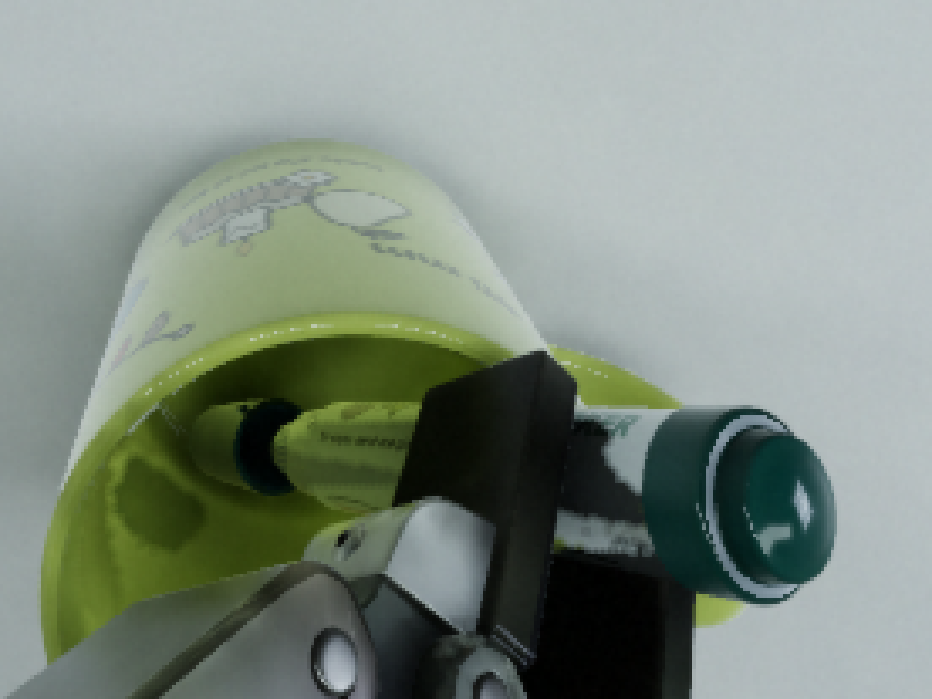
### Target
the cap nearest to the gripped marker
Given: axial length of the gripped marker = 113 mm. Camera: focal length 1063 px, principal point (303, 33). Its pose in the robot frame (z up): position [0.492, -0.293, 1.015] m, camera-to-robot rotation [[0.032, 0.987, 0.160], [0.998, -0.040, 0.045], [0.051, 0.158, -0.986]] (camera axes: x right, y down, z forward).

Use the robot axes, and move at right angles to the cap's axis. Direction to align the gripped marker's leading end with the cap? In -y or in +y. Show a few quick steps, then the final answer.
Move down in the image ≈ 0.0 mm, along [0.85, -0.15, 0.50]
Move away from the camera ≈ 2.8 mm, along [0.32, 0.90, -0.28]
y: 0.0 × -0.15 + 2.8 × 0.9 = 2.5 mm
So: +y
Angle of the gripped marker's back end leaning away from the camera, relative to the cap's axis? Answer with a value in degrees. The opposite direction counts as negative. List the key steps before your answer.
If it were straight, the gripped marker would be seen about 24° from end-on
It's seen about 29° from end-on
Its back end leans 29 - 24 = 5° away from the camera, so its leading end points towards the camera
So: 5
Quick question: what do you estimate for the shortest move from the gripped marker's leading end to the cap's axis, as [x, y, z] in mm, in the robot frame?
[0.9, 2.6, -0.8]
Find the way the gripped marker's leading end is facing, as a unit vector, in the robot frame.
[0.38, -0.47, -0.80]
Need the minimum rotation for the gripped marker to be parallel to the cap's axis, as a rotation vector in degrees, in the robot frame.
[4, -1, 2]
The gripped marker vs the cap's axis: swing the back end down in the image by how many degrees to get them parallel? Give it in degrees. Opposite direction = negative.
0
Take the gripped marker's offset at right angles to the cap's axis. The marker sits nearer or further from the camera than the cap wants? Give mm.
Nearer, 2.8 mm.
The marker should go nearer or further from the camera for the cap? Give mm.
Further, 2.8 mm.
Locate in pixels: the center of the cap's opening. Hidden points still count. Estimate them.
(275, 446)
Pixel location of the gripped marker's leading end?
(274, 446)
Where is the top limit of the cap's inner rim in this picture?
(280, 405)
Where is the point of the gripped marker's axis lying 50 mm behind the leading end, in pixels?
(432, 465)
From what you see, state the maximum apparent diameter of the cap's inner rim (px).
84 px
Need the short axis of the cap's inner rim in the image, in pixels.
71 px
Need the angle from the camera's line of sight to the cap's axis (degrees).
24°
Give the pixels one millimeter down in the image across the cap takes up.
5.5
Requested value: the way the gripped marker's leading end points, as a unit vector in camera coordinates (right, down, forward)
[-0.50, 0.26, 0.82]
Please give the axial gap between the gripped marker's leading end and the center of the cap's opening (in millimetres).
5.6 mm
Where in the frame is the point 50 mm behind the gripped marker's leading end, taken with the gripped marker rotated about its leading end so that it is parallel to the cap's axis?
(409, 461)
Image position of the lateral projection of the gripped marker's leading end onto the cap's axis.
(287, 448)
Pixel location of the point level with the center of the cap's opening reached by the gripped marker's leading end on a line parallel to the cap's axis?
(262, 445)
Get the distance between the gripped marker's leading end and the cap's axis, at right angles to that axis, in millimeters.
2.8 mm
